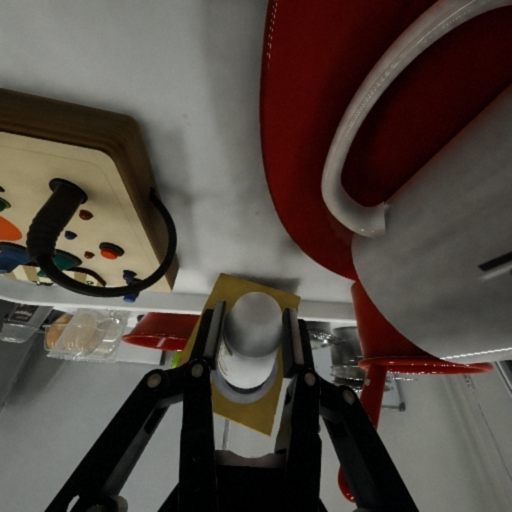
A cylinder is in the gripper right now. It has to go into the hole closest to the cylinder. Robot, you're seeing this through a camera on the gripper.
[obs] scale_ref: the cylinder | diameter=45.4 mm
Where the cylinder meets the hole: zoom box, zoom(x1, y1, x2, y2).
zoom(170, 300, 310, 440)
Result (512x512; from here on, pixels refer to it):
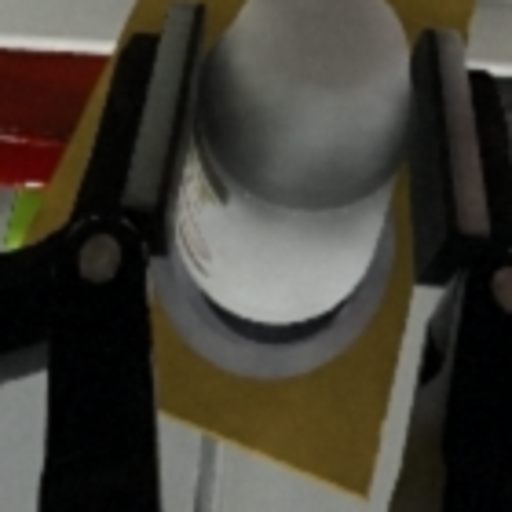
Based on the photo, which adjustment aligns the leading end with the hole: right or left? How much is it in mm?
left, 1 mm
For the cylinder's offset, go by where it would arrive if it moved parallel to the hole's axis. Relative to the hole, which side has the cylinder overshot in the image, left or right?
Right
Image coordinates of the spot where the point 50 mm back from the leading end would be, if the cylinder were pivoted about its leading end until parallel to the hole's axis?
[268, 169]
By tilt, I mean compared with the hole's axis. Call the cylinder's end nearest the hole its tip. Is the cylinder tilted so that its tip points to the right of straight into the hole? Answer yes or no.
no
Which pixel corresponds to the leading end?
[277, 206]
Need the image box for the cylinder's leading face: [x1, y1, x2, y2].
[174, 110, 378, 323]
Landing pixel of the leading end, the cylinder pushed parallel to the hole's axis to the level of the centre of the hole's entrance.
[279, 211]
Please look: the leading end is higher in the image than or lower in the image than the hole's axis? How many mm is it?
higher, 3 mm
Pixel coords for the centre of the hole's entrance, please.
[272, 227]
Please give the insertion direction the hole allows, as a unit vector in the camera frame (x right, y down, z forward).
[-0.01, 0.54, 0.84]
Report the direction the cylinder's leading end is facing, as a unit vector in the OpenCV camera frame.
[-0.14, 0.74, 0.66]
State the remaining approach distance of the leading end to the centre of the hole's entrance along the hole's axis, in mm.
Unclear when looking along the axis: about 0 to 14 mm. A side view would help.
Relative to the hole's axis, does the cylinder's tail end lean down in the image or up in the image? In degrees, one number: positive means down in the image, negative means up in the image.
-15.1
